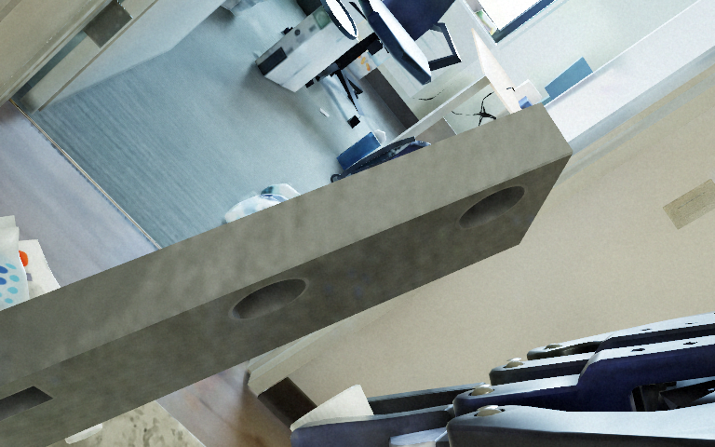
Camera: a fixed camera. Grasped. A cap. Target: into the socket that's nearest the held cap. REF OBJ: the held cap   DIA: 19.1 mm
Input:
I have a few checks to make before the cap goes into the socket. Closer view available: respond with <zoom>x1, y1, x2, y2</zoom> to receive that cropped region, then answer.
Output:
<zoom>170, 187, 430, 447</zoom>
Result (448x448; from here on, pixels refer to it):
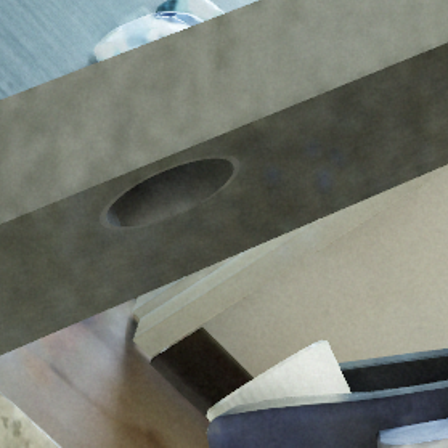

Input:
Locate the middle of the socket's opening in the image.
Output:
(171, 193)

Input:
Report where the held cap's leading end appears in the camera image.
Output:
(265, 374)

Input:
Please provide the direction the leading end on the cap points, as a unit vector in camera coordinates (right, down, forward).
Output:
[-0.52, -0.83, 0.22]

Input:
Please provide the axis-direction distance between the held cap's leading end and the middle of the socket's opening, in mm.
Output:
30 mm

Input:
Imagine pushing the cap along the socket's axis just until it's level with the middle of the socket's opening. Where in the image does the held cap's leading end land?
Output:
(182, 184)

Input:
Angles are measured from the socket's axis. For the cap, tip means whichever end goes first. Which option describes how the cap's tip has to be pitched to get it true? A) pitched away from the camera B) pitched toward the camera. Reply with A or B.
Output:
A

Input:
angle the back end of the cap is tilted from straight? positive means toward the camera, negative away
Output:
-8°

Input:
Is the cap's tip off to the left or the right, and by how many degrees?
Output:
The left, 7°

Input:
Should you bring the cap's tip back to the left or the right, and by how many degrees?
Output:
The right, 7°
